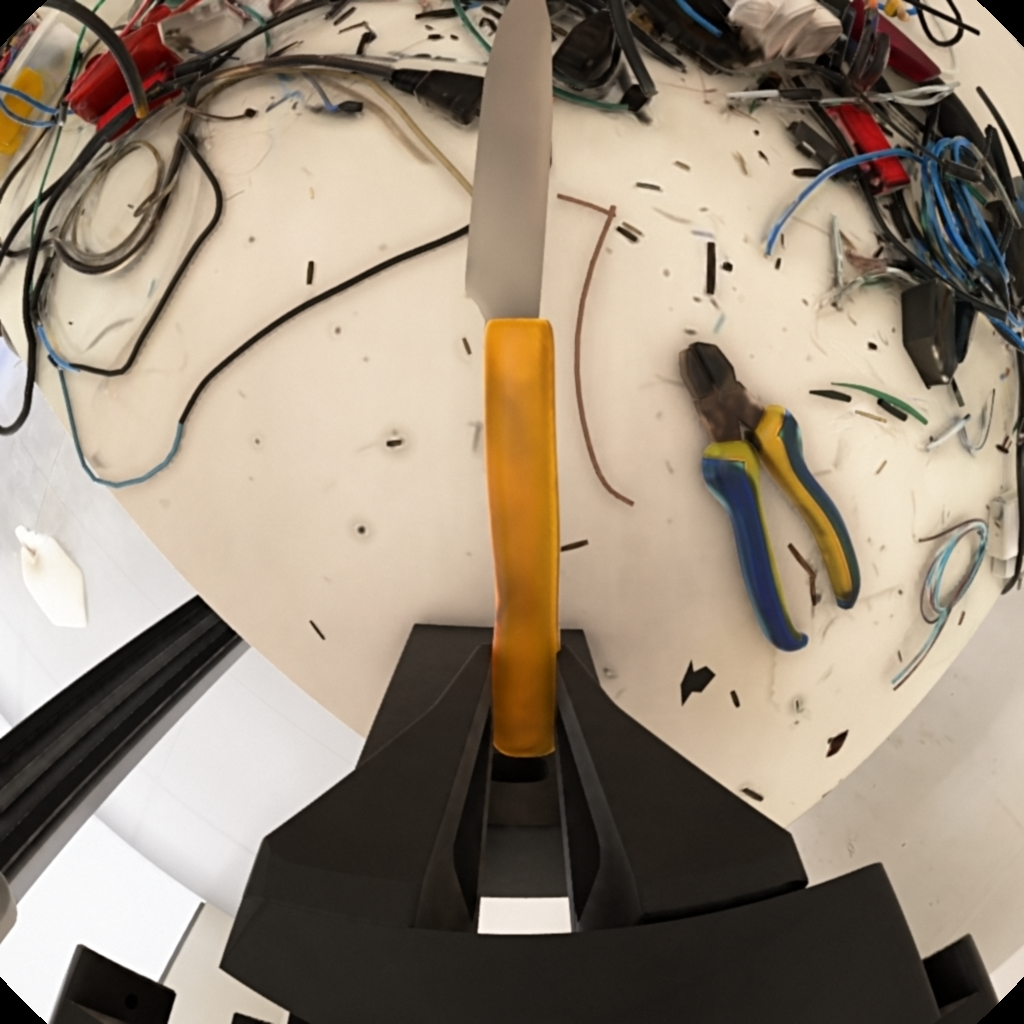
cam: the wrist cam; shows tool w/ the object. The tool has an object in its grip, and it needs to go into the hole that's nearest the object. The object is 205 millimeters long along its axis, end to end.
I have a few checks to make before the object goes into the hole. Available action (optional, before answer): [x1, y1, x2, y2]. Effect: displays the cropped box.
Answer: [350, 560, 680, 890]
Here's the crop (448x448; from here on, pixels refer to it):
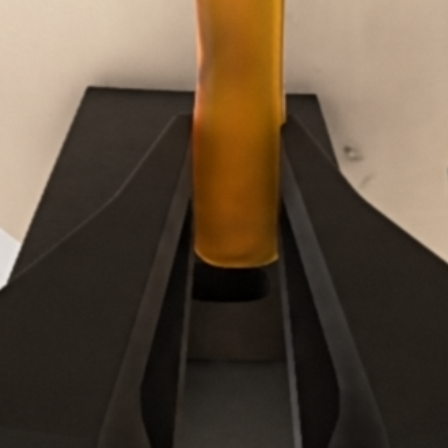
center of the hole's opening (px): (221, 281)
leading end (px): (239, 258)
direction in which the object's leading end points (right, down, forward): [0.02, 0.97, 0.22]
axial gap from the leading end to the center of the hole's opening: 8.6 mm
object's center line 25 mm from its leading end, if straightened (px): (246, 151)
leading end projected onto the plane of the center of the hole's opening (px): (236, 289)
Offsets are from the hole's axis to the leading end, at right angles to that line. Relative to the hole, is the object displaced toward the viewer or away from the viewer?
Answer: Toward the viewer
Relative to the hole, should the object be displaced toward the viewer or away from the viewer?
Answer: Away from the viewer
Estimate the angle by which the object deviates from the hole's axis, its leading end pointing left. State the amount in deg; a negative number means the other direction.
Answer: -3
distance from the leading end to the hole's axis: 3.7 mm
